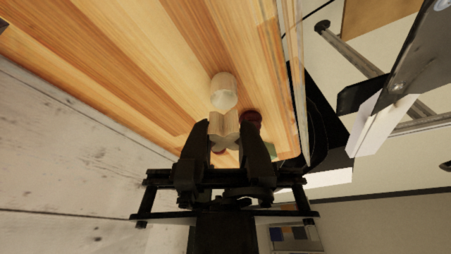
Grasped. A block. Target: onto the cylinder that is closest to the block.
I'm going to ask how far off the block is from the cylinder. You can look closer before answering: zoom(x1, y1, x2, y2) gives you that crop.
zoom(170, 60, 280, 170)
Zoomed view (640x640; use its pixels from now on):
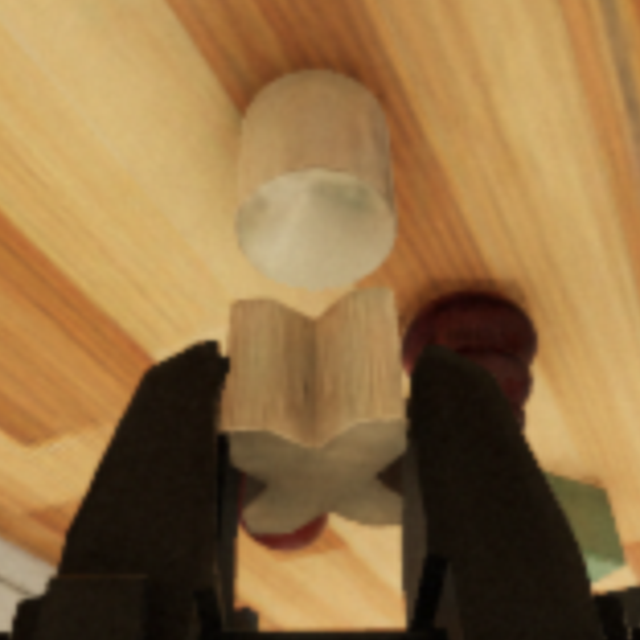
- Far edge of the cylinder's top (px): (317, 292)
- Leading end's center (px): (319, 352)
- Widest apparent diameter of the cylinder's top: 163 px
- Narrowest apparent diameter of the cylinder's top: 125 px
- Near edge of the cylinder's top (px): (315, 166)
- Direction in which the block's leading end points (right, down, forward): [-0.01, -0.75, 0.66]
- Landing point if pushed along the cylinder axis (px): (317, 227)
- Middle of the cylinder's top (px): (316, 234)
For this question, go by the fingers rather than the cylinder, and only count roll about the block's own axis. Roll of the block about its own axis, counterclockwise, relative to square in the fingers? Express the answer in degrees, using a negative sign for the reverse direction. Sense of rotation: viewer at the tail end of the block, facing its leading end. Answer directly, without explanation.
7
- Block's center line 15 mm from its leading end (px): (320, 428)
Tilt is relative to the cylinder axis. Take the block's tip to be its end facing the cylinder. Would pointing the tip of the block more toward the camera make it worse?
No
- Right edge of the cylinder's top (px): (398, 233)
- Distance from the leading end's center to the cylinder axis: 2 mm
